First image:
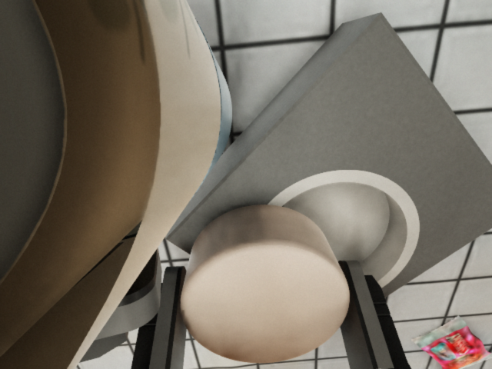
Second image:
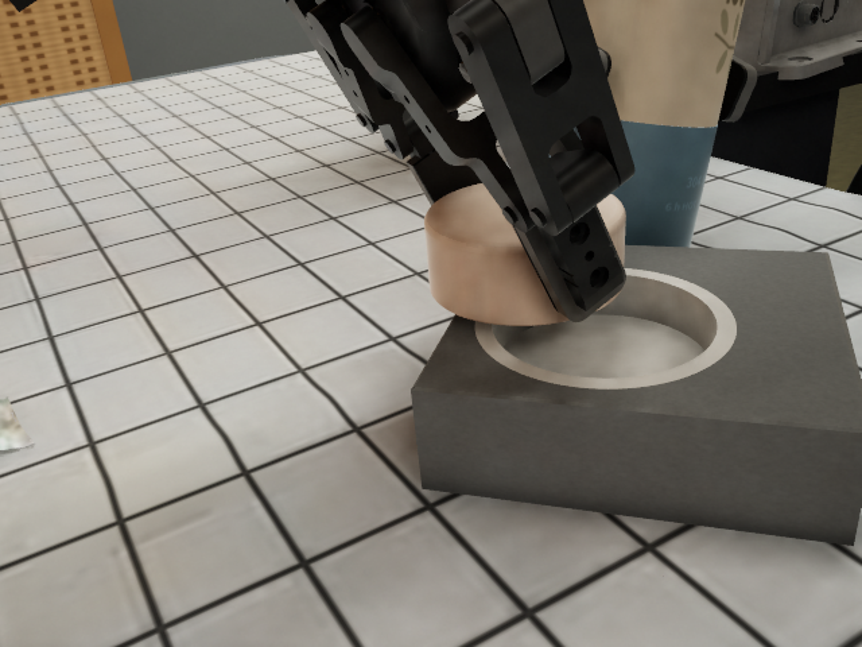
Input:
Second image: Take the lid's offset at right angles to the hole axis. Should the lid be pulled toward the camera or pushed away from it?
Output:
pulled
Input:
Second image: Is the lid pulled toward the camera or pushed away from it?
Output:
pushed
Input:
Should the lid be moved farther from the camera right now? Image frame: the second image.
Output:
No
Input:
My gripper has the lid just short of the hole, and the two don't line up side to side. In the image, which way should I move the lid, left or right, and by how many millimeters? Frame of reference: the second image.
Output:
Right, 23.8 mm
